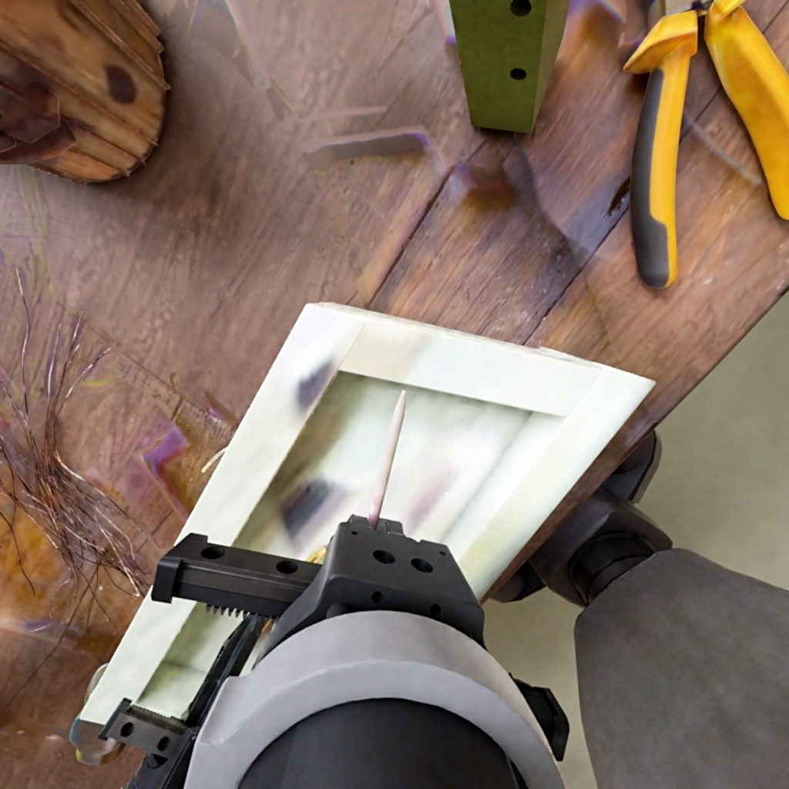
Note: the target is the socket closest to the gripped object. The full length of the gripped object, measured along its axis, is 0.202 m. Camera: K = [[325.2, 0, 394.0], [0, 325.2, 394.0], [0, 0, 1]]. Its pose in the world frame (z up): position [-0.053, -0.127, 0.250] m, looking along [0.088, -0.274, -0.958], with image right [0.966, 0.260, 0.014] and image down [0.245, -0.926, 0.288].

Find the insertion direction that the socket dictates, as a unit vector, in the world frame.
[0.00, 1.00, 0.00]

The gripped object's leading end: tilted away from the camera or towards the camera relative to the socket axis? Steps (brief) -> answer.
Leading end at [404, 390]
50 mm back along its center line: [382, 487]
If it were straight, that would be at [379, 477]
The difference has a component of 10.4 px towards the camera
At about 1.03 px/mm, that's 10.4 / 1.03 = 10.1 mm
Its rear end leans asin(10.1 / 50) = 12° that way, so its leading end points away from the camera
Answer: away

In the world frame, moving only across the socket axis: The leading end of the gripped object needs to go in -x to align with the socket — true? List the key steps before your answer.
Move right ≈ 1.8 mm, along [0.99, 0.00, 0.13]
Move away from the camera ≈ -0.2 mm, along [0.13, 0.00, -0.99]
x: 1.8 × 0.99 + -0.2 × 0.13 = 1.8 mm
Answer: no

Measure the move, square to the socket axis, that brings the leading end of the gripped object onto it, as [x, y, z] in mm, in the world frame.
[1.8, 0.0, 0.4]

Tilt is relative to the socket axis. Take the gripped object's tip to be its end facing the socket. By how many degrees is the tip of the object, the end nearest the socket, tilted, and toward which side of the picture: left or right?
3° to the left

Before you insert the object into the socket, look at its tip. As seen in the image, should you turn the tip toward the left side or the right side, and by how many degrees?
The right side, 3 degrees

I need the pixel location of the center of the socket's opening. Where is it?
[520, 7]

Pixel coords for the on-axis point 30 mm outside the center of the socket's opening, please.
[492, 103]

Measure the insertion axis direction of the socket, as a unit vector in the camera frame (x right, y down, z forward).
[0.26, -0.93, -0.27]

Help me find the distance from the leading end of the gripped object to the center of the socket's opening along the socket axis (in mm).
150.9

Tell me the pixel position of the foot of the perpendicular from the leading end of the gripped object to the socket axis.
[408, 391]

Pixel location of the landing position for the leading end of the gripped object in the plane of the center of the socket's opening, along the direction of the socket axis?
[515, 6]
